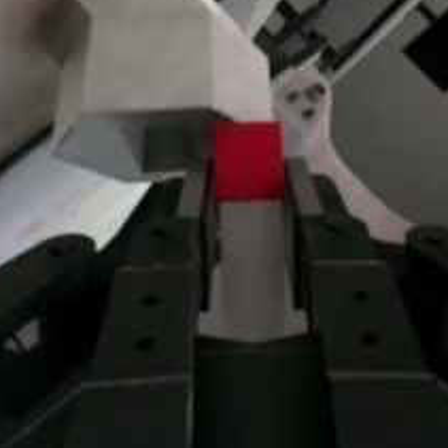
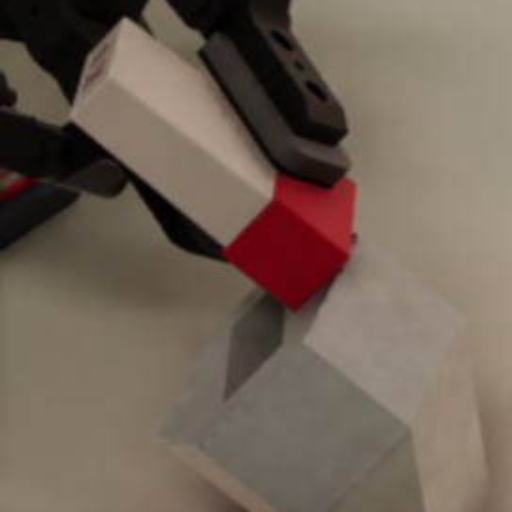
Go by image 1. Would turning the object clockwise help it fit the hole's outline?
No.

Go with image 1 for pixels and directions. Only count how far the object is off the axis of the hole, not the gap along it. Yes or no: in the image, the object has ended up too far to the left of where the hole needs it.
No

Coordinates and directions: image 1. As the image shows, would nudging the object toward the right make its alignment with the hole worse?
Yes

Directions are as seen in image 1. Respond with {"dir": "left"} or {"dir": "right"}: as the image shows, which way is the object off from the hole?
{"dir": "right"}

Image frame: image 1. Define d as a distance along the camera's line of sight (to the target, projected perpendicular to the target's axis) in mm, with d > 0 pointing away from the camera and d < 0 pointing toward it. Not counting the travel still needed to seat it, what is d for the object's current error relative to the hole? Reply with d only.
-5.3
